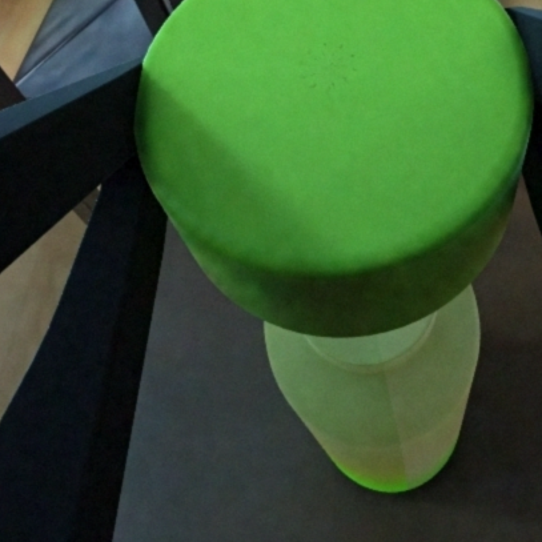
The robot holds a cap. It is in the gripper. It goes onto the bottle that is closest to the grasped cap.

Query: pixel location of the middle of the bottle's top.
[362, 281]
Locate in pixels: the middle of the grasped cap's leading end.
[342, 156]
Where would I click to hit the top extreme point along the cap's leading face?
[339, 26]
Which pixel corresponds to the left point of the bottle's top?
[289, 283]
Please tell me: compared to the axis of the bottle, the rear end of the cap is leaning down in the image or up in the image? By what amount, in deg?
up, 3°
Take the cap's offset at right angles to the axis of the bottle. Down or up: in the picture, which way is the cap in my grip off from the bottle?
down
